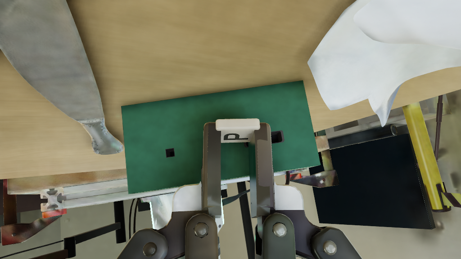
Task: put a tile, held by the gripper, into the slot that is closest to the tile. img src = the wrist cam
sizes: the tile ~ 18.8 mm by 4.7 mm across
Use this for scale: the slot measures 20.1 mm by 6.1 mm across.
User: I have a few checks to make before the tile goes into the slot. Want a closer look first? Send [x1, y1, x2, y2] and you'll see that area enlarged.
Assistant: [150, 80, 310, 240]
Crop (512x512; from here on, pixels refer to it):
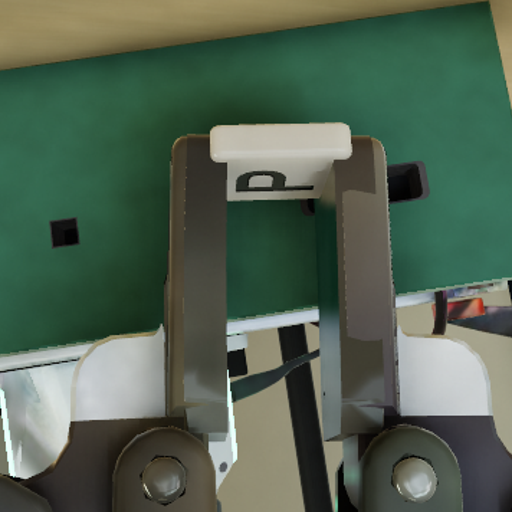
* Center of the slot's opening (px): x=363, y=188
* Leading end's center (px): x=271, y=186
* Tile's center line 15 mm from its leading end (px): x=279, y=149
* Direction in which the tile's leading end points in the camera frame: [-0.06, 0.36, 0.93]

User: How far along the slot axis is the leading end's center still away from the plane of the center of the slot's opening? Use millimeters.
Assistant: Hard to tell when looking along the axis: about 18 to 35 mm. A side view would settle it.
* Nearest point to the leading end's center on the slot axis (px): x=379, y=165
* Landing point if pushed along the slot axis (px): x=269, y=206
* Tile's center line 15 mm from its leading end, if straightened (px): x=273, y=168

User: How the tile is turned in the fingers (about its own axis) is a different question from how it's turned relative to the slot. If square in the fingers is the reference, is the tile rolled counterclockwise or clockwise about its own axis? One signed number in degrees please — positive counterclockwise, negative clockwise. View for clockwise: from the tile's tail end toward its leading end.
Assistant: 2

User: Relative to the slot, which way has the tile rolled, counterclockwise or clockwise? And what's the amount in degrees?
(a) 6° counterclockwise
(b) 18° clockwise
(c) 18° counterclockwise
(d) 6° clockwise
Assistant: d

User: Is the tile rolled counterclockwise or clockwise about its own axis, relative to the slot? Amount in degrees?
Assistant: Clockwise, 6°

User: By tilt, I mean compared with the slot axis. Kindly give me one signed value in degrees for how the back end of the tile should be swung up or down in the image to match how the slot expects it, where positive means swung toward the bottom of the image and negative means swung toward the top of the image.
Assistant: +10°

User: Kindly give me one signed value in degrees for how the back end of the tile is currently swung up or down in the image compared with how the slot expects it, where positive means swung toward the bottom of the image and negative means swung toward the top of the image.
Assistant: -10°

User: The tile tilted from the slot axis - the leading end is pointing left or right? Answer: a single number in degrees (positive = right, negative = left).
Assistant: -3

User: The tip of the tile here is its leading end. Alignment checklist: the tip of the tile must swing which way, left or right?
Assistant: right

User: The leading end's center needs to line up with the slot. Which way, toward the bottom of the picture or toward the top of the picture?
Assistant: Up

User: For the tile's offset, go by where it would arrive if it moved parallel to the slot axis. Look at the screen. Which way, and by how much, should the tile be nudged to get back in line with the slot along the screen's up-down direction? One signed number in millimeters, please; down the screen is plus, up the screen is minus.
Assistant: -3 mm
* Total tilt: 11°
